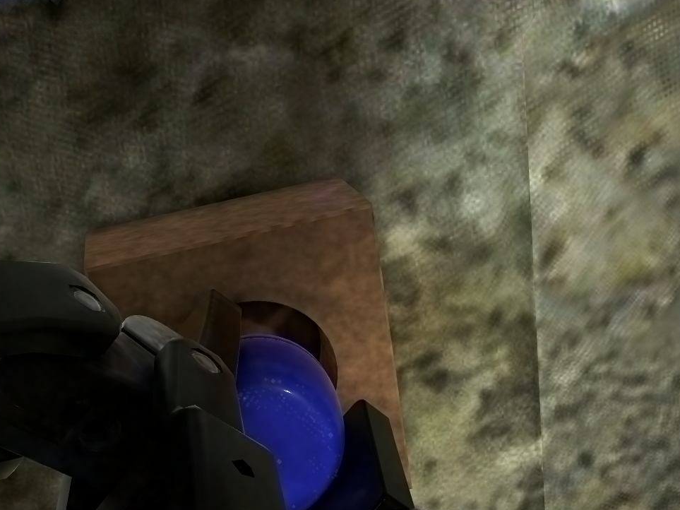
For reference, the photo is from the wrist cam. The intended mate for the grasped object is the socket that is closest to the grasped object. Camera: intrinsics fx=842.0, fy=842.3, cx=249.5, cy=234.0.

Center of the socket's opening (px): (251, 384)
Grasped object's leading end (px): (258, 401)
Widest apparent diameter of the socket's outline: 178 px
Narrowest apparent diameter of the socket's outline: 157 px
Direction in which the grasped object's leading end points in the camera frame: [0.01, -0.21, 0.98]
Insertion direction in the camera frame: [-0.17, -0.28, 0.94]
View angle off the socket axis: 28 deg
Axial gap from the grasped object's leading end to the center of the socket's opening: 7 mm
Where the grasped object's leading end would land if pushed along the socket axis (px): (251, 384)

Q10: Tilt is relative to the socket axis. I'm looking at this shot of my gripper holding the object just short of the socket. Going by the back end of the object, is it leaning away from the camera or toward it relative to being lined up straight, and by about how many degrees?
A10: Toward the camera, 8°

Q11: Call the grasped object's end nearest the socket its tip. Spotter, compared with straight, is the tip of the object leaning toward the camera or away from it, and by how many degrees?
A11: Away from the camera, 8°
